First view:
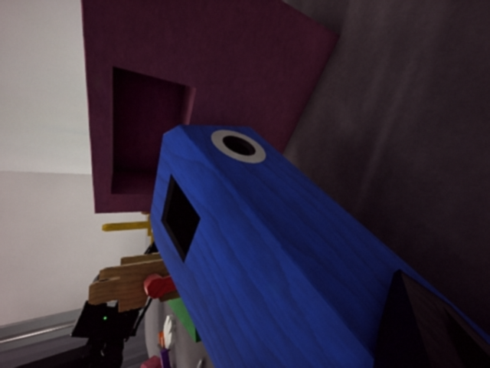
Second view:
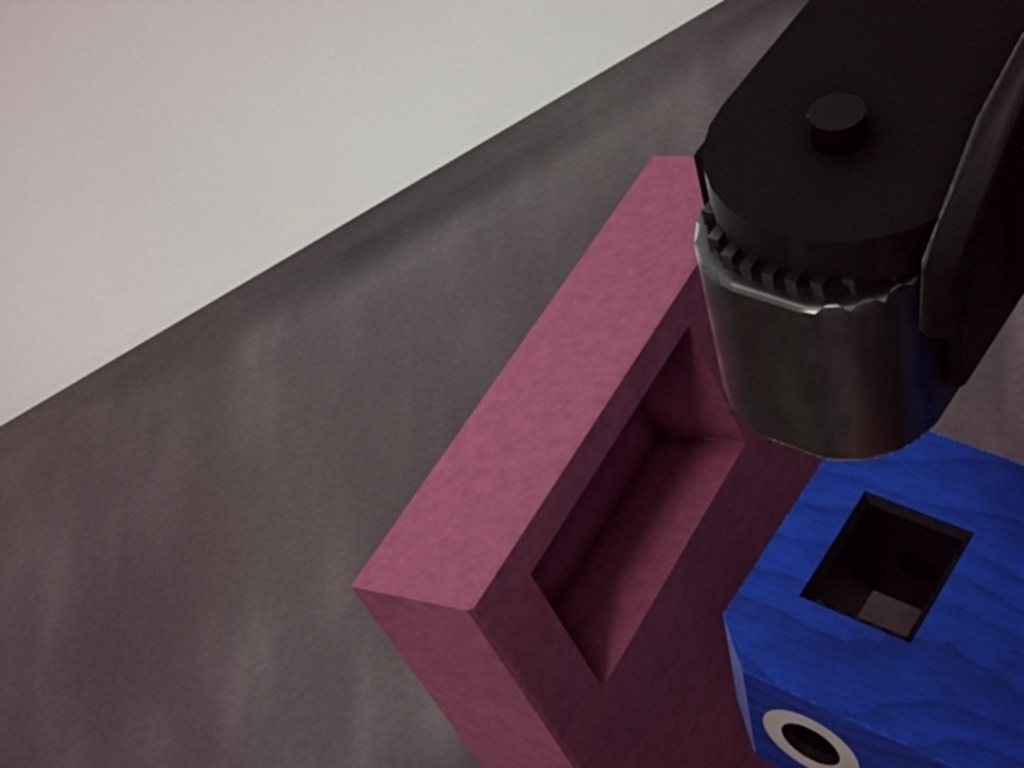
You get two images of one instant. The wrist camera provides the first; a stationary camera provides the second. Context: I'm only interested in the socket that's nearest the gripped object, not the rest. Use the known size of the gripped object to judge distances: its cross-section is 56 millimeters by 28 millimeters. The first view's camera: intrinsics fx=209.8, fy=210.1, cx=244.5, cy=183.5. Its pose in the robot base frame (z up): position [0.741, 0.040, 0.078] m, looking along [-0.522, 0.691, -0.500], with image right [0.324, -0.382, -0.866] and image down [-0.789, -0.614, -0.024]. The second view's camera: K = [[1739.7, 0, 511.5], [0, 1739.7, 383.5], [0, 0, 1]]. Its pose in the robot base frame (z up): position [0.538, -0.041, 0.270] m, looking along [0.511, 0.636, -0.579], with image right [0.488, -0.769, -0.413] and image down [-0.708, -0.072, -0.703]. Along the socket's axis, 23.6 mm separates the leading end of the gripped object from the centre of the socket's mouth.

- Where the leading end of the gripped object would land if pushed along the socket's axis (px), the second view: (673, 551)
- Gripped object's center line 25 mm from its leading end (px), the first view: (221, 221)
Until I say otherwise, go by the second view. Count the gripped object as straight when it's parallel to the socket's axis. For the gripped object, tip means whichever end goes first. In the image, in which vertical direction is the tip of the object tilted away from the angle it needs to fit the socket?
Up
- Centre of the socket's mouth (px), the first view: (150, 145)
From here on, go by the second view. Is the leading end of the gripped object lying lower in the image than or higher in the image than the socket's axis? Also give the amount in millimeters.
7.8 mm lower
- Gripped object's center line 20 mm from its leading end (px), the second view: (894, 614)
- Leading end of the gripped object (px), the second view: (787, 569)
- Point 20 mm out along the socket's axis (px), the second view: (743, 516)
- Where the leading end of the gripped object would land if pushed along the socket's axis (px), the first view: (179, 148)
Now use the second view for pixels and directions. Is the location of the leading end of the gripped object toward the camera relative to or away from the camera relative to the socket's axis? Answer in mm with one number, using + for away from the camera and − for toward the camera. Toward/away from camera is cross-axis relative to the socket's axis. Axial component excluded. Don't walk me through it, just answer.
10.8
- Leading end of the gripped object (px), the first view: (189, 176)
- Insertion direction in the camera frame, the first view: [-0.38, -0.61, 0.69]
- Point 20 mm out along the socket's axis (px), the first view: (153, 170)
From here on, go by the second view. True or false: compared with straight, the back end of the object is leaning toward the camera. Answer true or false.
false
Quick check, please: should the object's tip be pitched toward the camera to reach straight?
No
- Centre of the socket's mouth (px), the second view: (646, 503)
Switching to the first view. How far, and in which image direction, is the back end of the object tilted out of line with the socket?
14° to the right
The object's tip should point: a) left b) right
b
